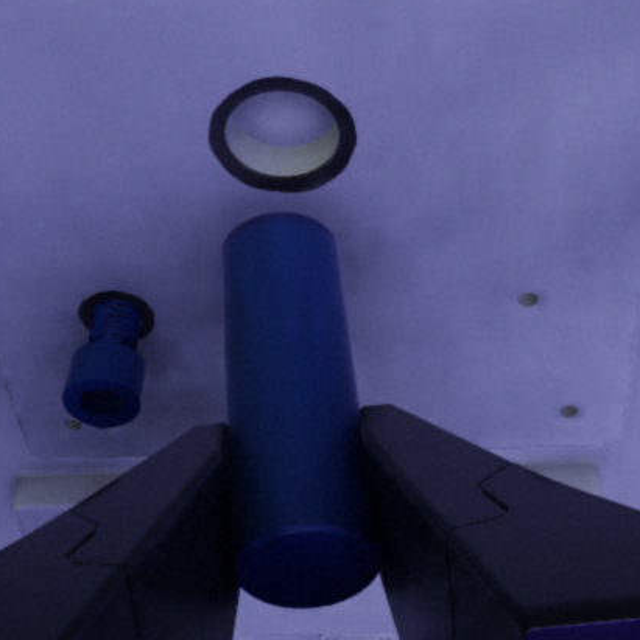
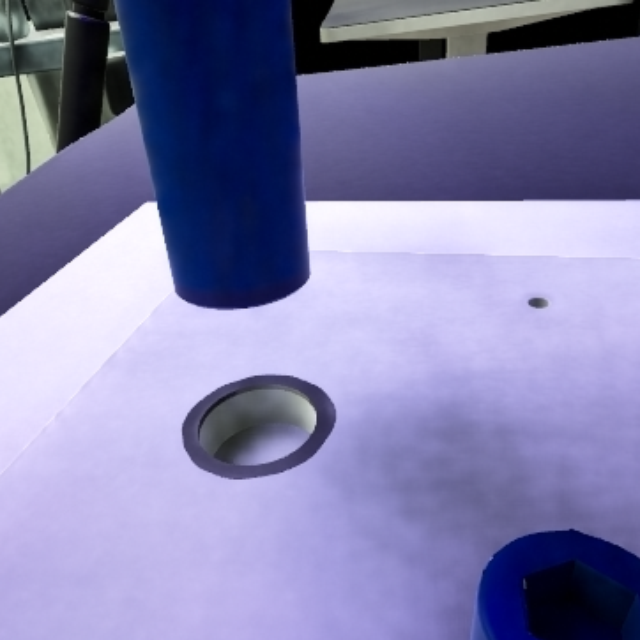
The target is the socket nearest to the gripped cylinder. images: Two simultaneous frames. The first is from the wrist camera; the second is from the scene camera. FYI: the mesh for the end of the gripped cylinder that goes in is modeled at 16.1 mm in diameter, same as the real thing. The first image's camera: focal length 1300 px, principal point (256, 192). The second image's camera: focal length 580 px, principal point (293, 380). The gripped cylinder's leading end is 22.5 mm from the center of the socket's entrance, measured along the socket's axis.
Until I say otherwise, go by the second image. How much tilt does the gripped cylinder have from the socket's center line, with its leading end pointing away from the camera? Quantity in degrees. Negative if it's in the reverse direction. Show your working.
If it were straight, the gripped cylinder would be seen about 63° from end-on
It's seen about 68° from end-on
Its back end leans 68 - 63 = 5° away from the camera, so its leading end points towards the camera
Answer: -5
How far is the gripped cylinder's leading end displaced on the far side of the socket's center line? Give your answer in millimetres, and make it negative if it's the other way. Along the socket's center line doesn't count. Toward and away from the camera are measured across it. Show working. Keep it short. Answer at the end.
The second image: leading end at (243, 281), socket at (256, 421)
The first image: leading end at (279, 252), socket at (281, 136)
Let g be the gap along the axis, d the offset away from the second image's camera, and s the offset to the right in the second image
s ≈ 2.1 mm
In the second image it looks 16.5 mm out along the axis: 0.76 g + 0.65 d - 0.01 s = 16.5
In the first image it looks 15.8 mm out along the axis: 0.63 g - 0.47 d + 0.62 s = 15.8
Solving: g = 22.4 mm, d = -0.8 mm
Answer: -0.8
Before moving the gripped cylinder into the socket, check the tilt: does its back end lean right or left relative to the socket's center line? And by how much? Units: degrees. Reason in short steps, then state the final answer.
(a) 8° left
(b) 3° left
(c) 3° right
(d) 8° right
Leading end at (243, 281)
20 mm back along its center line: (216, 96)
If it were straight, that would be at (206, 100)
The difference has a component of 11.7 px right
At about 10.14 px/mm, that's 11.7 / 10.14 = 1.2 mm
Its back end leans asin(1.2 / 20) = 3° that way, so its leading end points left
Answer: c
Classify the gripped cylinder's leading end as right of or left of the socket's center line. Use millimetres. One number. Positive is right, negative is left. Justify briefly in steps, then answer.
Leading end at (243, 281), socket at (256, 421)
Gap along the axis ≈ 22.5 mm
Pushed straight in, it lands at (272, 422)
Its miss has a component of 14.7 px right
Scale that way ≈ 7.04 px/mm
Offset = 14.7 / 7.04 = 2.1 mm
Answer: 2.1
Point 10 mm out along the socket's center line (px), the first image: (278, 180)
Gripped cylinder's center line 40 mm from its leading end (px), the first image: (300, 497)
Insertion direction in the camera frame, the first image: [0.05, -0.66, 0.75]
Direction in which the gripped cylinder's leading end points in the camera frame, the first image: [-0.05, -0.66, 0.75]
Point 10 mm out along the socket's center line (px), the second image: (244, 365)
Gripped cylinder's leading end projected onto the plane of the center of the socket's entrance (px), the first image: (285, 148)
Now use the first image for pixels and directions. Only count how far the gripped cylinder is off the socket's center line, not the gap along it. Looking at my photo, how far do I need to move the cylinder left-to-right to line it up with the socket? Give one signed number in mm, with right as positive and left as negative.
-0.6 mm
